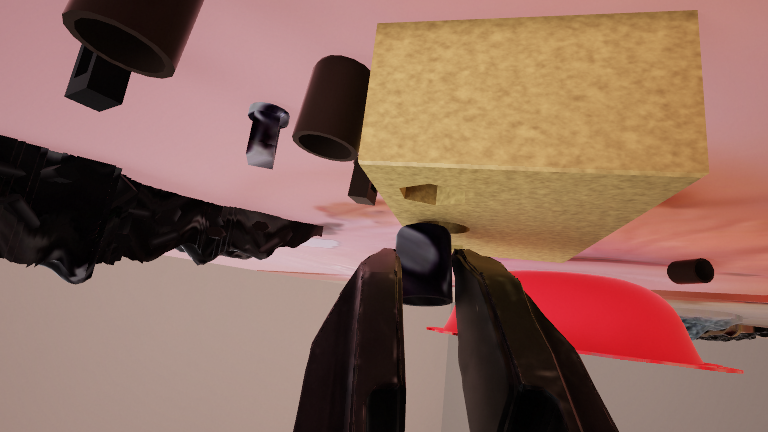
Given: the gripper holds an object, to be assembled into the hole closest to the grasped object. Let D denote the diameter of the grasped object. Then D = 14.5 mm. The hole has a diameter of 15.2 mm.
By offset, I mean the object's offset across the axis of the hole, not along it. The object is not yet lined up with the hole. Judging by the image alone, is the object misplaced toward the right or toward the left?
Toward the left
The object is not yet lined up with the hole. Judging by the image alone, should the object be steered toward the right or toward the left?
Toward the right
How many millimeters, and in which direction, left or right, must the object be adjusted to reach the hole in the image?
5 mm, right
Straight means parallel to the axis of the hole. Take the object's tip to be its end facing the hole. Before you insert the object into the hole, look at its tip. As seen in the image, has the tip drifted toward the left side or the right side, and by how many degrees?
The left side, 5 degrees
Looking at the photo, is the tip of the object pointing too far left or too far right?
It's pointing too far left.
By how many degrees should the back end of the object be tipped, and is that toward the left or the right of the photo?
5°, toward the left.
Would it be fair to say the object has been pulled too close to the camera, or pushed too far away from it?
pulled
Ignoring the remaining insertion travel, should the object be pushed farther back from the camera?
Yes.
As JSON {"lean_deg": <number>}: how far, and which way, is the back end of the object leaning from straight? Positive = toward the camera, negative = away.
{"lean_deg": 9}
